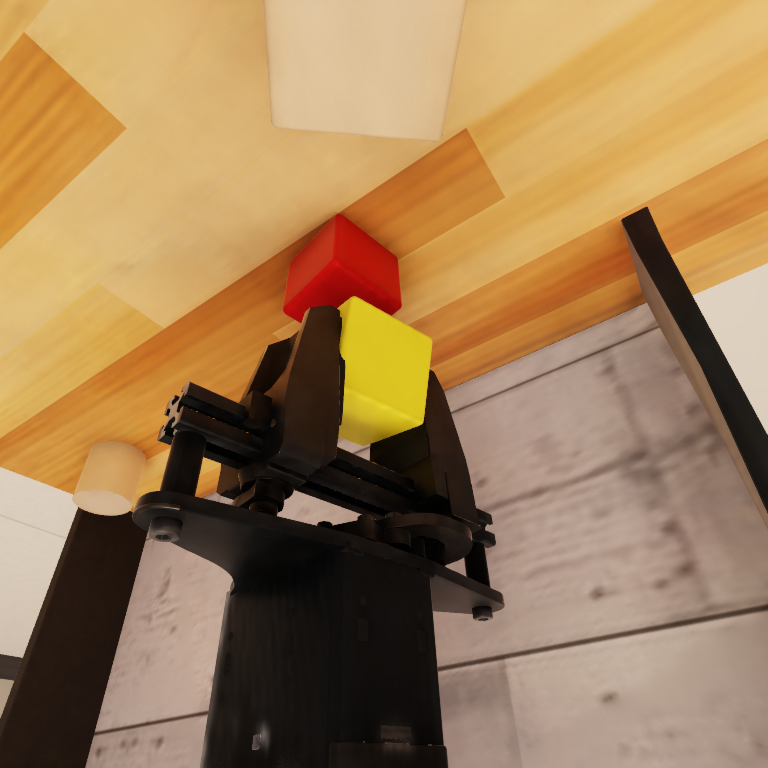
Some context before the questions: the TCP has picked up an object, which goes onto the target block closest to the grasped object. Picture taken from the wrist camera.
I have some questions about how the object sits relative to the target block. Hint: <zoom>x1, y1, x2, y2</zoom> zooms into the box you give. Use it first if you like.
<zoom>210, 160, 480, 430</zoom>
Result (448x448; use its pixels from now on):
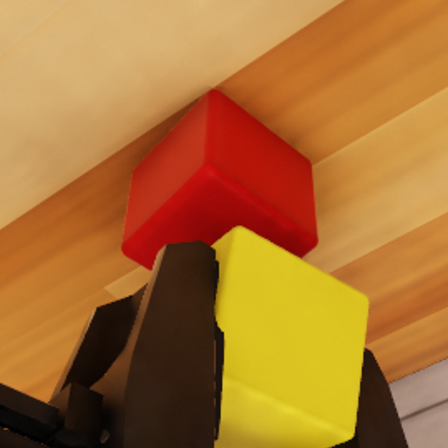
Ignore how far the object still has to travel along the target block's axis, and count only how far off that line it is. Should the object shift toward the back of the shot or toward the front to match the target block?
Toward the back
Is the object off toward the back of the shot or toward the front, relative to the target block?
Toward the front
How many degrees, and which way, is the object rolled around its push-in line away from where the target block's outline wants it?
6° counterclockwise.
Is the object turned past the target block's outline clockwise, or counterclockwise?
counterclockwise
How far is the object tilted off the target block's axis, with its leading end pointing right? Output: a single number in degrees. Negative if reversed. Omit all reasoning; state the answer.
9
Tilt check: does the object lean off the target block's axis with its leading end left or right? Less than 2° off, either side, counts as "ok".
right
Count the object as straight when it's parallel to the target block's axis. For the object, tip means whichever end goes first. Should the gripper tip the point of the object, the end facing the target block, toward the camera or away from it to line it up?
Away from it
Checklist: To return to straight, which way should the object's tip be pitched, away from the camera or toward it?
The tip should be pitched 13° away from the camera.
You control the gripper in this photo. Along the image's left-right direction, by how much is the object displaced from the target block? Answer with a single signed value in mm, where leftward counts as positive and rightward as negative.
-7.9 mm
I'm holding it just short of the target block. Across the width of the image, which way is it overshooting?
To the right.
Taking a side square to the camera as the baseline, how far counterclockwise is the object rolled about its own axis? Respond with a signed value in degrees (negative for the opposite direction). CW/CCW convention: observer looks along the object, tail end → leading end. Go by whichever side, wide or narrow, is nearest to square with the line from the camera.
-30
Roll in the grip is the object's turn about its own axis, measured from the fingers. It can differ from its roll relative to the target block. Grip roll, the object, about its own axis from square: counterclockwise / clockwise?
counterclockwise
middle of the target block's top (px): (219, 251)
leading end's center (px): (260, 290)
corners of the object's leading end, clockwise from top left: (153, 286), (237, 220), (372, 294), (278, 347)
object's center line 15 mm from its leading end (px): (248, 360)
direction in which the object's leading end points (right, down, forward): [0.13, -0.88, 0.46]
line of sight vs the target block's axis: 42°
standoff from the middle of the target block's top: 17.4 mm
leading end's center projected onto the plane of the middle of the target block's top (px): (258, 229)
